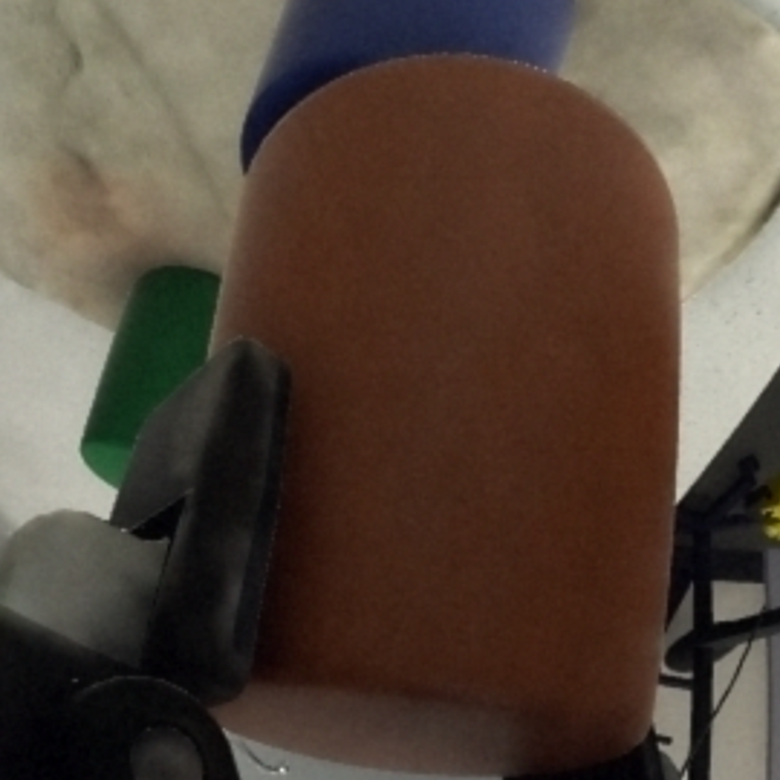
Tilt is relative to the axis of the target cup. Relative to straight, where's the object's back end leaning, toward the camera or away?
It's leaning toward the camera.

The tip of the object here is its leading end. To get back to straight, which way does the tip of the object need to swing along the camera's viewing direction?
Toward the camera

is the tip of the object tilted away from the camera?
yes

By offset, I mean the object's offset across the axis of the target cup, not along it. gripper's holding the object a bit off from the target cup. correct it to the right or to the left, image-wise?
to the left

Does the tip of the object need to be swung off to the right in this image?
Yes.

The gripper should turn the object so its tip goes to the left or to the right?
So the tip goes to the right.
